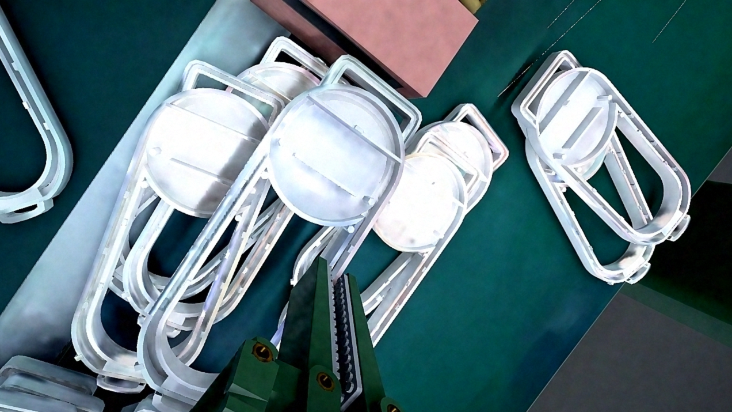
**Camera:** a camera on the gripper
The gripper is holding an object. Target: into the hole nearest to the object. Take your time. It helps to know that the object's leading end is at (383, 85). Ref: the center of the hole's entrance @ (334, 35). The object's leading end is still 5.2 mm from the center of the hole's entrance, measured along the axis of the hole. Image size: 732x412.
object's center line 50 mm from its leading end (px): (324, 175)
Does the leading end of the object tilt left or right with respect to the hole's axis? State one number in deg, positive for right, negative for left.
-0.6
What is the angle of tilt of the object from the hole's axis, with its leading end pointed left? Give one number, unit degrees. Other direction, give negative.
0.6
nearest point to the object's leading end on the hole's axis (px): (328, 45)
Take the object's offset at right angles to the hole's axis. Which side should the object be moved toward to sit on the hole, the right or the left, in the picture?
left
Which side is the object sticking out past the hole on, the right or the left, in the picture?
right
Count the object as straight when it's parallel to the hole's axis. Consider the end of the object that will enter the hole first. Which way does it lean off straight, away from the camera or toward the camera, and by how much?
Away from the camera, 4.8°
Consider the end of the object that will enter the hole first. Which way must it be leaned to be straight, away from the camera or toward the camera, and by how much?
Toward the camera, 4.8°
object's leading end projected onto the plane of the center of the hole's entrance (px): (389, 75)
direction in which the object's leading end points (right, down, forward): [0.54, -0.84, 0.03]
